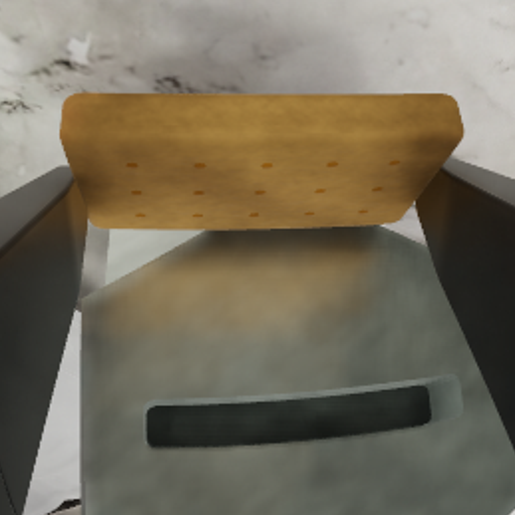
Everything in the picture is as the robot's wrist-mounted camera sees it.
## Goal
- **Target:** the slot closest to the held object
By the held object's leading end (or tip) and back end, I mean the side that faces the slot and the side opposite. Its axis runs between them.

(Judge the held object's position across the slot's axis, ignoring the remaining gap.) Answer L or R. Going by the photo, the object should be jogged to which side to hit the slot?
R
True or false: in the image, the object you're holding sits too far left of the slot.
True
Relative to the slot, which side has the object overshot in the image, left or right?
Left
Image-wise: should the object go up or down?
Down
